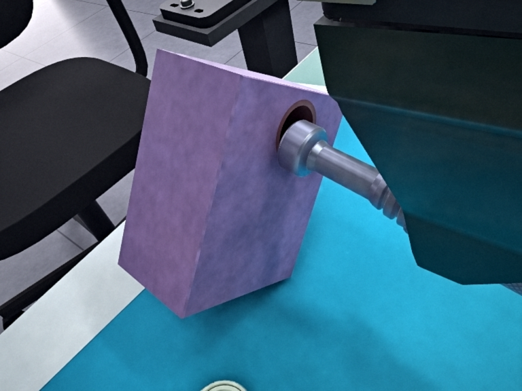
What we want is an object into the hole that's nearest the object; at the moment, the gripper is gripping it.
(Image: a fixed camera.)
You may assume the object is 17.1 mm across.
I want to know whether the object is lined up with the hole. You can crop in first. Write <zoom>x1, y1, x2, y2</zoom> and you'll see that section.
<zoom>200, 70, 410, 280</zoom>
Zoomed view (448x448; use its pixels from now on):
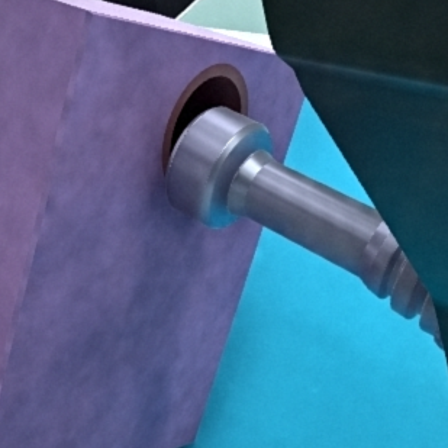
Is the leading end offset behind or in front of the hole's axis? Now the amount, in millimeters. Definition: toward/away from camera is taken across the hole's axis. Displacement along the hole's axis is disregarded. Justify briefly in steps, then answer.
Leading end at (197, 157), hole at (206, 131)
Gap along the axis ≈ 2.5 mm
Pushed straight in, it lands at (184, 151)
Its miss has a component of 13.4 px toward the viewer
Scale that way ≈ 3.53 px/mm
Offset = 13.4 / 3.53 = 3.8 mm
=> 3.8 mm in front
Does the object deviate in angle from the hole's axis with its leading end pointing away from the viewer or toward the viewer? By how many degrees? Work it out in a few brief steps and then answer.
If it were straight, the object would be seen about 57° from end-on
It's seen about 62° from end-on
Its tail end leans 62 - 57 = 5° away from the viewer, so its leading end points toward the viewer
=> 5° toward
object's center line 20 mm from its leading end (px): (308, 213)
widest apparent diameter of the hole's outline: 115 px
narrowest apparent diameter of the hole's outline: 62 px
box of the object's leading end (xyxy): [161, 104, 230, 208]
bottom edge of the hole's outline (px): (185, 184)
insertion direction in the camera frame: [-0.74, -0.38, 0.56]
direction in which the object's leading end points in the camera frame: [-0.76, -0.46, 0.47]
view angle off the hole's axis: 57°
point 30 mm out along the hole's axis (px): (376, 196)
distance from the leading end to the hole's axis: 5.6 mm
